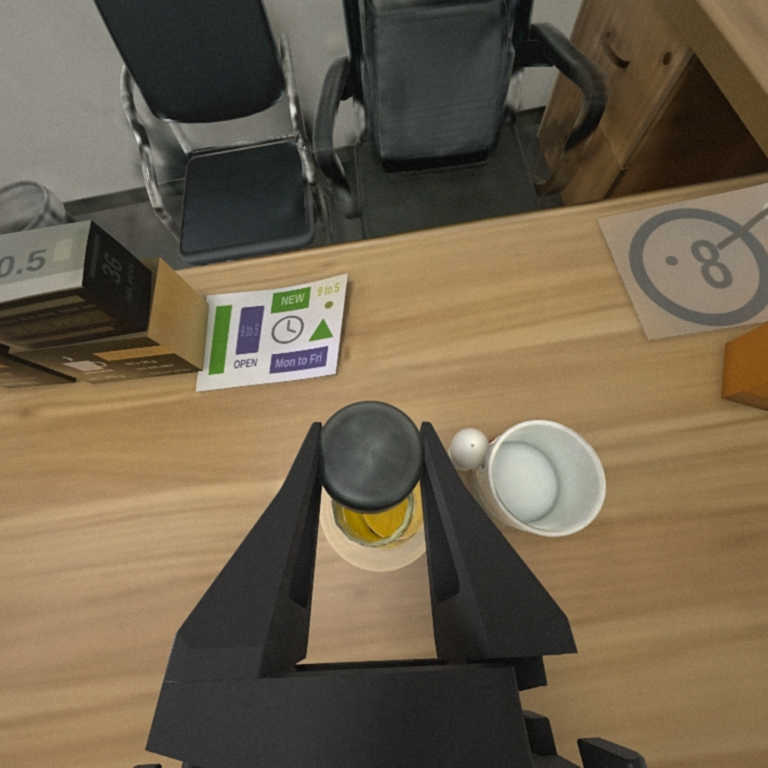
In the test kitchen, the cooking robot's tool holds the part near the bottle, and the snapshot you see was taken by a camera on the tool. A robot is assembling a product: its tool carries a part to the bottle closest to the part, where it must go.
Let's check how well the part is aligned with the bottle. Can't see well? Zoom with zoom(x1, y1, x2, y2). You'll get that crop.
zoom(240, 340, 510, 610)
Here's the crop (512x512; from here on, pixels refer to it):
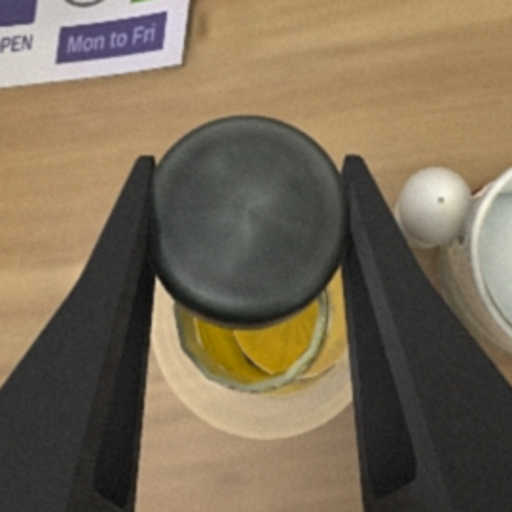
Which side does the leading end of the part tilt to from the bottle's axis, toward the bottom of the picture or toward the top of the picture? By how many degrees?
5.4 degrees down
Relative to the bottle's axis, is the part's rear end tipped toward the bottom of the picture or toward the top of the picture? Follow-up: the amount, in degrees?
5.4 degrees up
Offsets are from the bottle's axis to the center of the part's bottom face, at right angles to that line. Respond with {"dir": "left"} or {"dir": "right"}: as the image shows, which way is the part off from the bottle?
{"dir": "right"}
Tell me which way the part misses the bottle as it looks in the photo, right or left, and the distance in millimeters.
Right, 1 millimeter
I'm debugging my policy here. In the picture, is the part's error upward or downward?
Upward
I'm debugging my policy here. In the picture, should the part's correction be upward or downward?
Downward
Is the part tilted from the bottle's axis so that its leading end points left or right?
left
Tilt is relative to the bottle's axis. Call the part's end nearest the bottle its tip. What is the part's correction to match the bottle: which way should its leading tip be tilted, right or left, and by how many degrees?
Right, 7.5 degrees
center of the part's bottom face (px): (245, 228)
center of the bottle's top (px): (248, 307)
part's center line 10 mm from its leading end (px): (246, 218)
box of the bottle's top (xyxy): [174, 230, 324, 390]
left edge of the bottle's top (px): (172, 307)
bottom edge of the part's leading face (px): (244, 331)
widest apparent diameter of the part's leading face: 195 px
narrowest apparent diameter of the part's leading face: 192 px
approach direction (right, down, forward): [0.08, 0.32, 0.94]
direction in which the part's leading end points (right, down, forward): [-0.05, 0.41, 0.91]
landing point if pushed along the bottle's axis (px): (254, 236)
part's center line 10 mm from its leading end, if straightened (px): (239, 222)
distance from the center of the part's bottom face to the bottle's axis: 16 mm
